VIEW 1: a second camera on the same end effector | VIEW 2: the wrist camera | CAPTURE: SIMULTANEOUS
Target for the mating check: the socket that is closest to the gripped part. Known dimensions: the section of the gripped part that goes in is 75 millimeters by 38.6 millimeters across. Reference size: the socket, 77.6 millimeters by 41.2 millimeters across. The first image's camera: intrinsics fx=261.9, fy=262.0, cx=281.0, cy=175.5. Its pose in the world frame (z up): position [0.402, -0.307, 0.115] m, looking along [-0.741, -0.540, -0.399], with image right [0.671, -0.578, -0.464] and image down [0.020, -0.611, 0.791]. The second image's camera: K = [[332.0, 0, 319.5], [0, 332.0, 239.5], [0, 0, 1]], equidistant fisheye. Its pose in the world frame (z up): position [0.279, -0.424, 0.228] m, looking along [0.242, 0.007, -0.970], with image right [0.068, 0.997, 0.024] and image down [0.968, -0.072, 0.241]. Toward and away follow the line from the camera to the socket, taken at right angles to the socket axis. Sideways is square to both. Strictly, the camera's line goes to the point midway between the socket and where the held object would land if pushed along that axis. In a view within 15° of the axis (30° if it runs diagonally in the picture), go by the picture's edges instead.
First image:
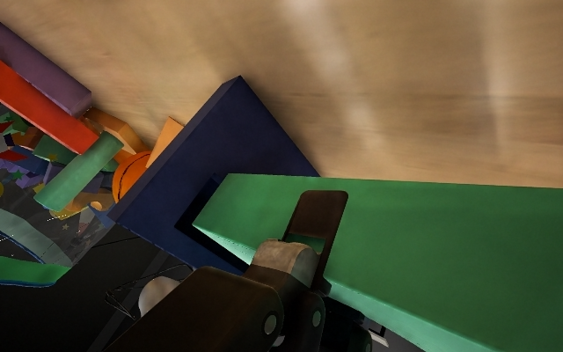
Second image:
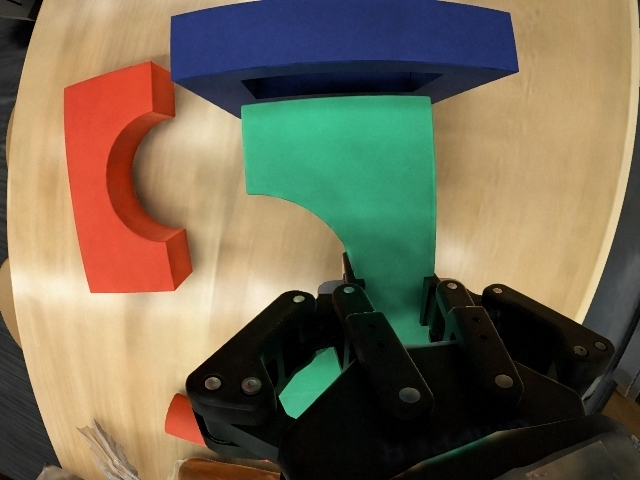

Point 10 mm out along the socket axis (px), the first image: (244, 232)
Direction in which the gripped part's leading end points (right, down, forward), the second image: [-0.07, -0.97, -0.24]
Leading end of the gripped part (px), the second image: (334, 103)
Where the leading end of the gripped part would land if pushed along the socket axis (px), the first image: (242, 227)
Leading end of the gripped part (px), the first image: (248, 228)
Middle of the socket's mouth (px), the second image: (340, 84)

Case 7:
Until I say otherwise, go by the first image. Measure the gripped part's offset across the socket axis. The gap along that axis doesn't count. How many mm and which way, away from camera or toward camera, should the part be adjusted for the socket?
4.1 mm toward the camera.

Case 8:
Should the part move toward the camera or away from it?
toward
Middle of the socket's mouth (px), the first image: (236, 230)
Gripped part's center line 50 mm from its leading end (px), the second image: (341, 215)

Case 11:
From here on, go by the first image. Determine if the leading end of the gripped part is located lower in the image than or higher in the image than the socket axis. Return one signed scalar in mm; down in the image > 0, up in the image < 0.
-3.3
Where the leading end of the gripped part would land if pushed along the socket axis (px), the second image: (332, 86)
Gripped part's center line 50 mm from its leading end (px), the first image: (302, 244)
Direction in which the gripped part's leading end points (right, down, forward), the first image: [-0.67, -0.02, 0.74]
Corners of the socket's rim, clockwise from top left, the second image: (239, 80), (444, 73), (413, 92), (256, 99)

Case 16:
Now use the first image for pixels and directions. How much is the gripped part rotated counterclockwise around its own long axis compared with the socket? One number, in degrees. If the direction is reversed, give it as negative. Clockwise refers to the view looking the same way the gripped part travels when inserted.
-0.2
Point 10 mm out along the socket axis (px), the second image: (342, 106)
